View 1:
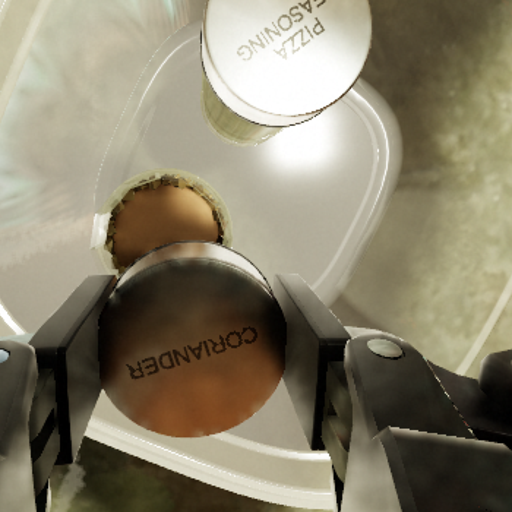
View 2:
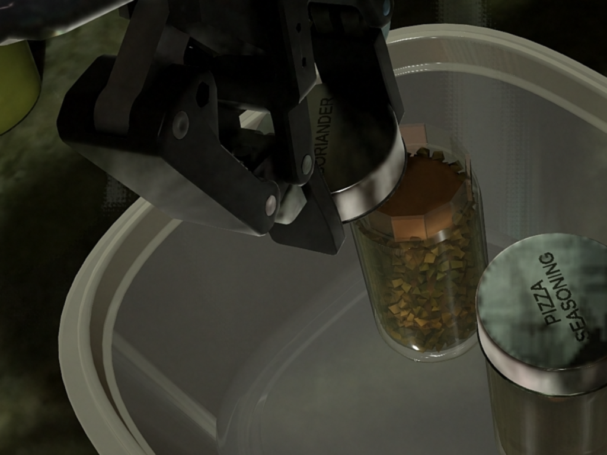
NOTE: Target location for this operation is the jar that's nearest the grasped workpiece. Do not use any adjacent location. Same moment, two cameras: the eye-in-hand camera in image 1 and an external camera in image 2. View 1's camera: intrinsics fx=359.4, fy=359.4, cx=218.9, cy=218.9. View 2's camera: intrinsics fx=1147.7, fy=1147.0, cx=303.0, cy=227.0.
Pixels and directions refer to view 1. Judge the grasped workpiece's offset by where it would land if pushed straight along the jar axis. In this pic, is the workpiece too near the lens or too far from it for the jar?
Too far
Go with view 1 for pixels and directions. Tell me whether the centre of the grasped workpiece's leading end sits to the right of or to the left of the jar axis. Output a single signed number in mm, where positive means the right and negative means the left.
12
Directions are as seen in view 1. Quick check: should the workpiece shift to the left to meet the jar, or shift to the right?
It should shift to the left.
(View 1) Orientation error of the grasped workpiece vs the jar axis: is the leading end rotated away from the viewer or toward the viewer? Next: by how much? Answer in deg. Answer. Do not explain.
Toward, 2.9°
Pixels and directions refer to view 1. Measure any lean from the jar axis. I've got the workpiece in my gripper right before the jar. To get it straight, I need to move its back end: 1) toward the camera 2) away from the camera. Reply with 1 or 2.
1
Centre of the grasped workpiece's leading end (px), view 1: [192, 323]
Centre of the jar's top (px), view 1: [161, 243]
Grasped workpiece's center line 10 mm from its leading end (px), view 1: [192, 342]
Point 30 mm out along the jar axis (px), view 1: [146, 270]
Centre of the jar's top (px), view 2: [408, 169]
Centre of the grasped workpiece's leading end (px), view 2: [333, 167]
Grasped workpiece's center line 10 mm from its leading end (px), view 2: [326, 146]
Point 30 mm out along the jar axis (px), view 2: [396, 103]
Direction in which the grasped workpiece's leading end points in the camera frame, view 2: [0.23, 0.59, 0.78]
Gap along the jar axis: 5 mm
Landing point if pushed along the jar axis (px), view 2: [336, 177]
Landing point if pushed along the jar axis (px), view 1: [192, 316]
